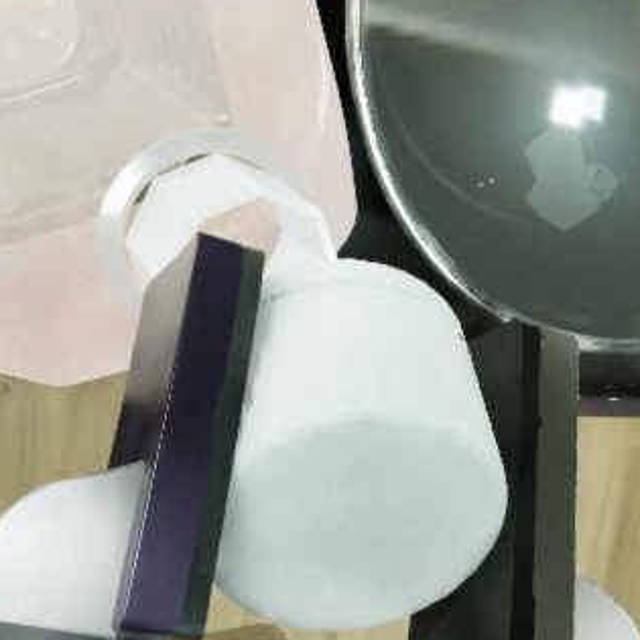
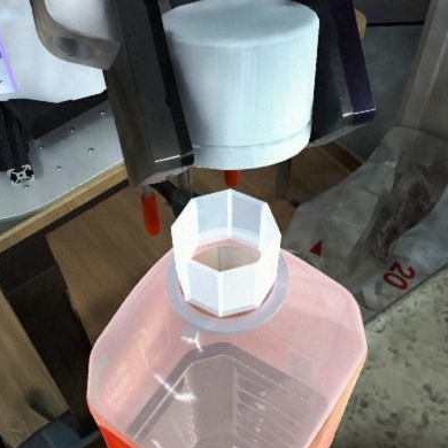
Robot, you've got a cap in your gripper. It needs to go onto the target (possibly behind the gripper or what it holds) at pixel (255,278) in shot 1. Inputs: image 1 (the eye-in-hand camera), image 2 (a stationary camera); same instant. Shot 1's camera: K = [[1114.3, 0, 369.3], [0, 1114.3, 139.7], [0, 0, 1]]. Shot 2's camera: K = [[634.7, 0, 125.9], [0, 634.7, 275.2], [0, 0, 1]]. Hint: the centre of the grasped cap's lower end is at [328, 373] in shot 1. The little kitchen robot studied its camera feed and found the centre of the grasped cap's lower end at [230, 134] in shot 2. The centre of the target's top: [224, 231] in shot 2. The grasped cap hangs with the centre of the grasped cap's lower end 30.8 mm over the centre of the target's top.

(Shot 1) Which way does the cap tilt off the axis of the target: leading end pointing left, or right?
right

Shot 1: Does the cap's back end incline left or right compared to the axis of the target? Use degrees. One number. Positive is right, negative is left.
-15

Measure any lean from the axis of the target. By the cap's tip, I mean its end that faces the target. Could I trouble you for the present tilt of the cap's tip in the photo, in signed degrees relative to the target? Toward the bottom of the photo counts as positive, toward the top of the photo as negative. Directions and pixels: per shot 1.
-13°

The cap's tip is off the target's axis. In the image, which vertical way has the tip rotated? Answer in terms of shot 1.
Up

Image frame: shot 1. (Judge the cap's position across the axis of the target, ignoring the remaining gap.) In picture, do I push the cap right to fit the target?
Yes
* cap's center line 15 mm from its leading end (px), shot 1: [346, 469]
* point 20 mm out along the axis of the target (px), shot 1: [309, 332]
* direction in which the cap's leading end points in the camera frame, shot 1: [-0.15, -0.46, 0.87]
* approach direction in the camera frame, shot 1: [-0.42, -0.23, 0.88]
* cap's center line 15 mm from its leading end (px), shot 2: [232, 61]
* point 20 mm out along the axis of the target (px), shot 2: [224, 176]
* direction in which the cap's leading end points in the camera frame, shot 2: [0.07, 0.80, 0.59]
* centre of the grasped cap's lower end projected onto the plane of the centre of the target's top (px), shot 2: [230, 226]
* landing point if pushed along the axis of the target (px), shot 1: [241, 282]
